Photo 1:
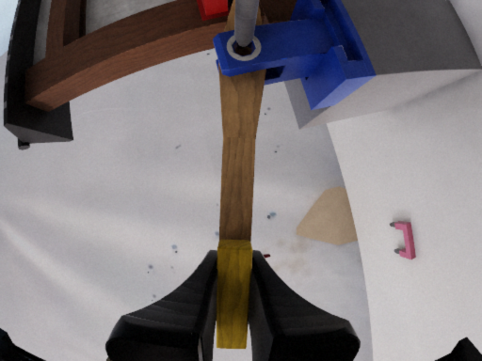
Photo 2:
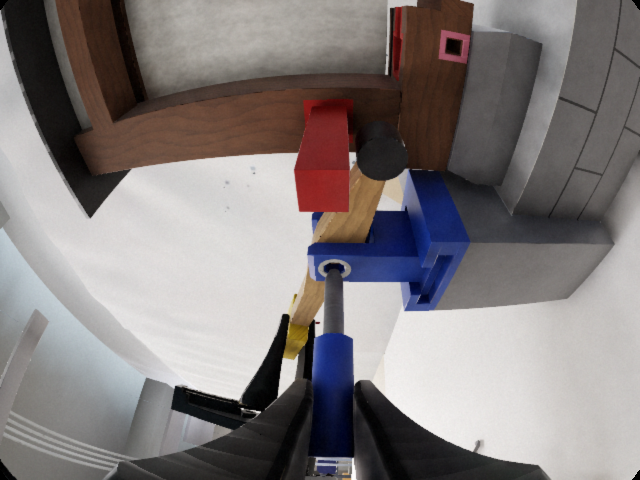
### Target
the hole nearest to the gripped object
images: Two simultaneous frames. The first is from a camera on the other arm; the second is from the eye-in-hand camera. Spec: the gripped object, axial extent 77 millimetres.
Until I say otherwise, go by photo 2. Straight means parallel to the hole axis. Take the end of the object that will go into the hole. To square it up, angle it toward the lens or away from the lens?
Toward the lens
